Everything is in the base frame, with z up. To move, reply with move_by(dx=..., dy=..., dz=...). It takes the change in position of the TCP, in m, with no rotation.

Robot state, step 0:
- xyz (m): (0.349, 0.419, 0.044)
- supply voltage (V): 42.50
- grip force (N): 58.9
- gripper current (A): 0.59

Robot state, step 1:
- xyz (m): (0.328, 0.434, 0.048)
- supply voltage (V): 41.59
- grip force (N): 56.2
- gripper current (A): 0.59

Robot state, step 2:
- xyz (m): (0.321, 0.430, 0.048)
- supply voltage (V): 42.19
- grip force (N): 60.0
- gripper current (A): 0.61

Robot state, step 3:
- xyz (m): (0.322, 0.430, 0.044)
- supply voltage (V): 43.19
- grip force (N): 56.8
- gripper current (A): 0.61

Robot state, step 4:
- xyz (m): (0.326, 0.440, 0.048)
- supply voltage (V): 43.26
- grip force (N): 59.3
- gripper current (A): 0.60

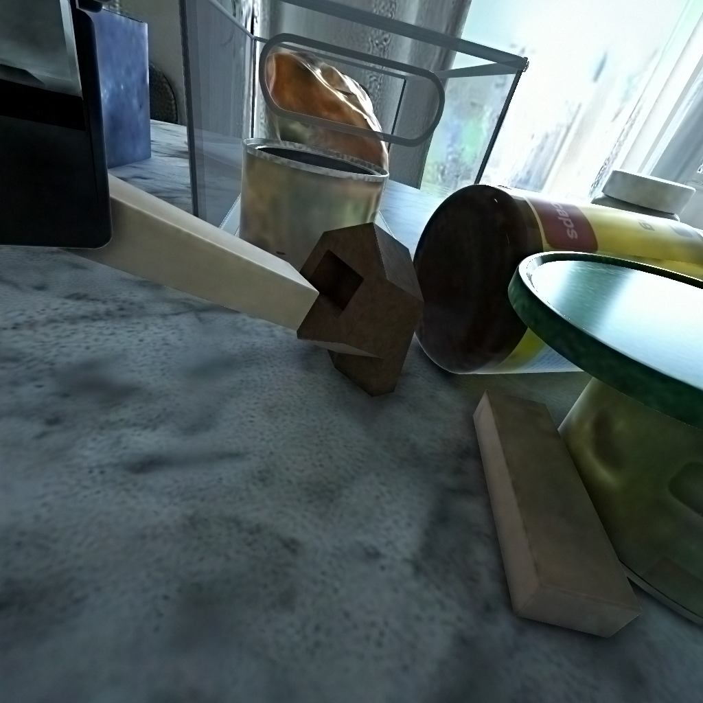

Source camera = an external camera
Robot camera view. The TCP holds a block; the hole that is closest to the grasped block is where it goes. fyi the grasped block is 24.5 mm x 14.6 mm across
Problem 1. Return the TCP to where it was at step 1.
move_by(dx=0.002, dy=-0.006, dz=0.000)
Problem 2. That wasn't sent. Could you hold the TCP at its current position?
move_by(dx=0.000, dy=0.000, dz=0.000)
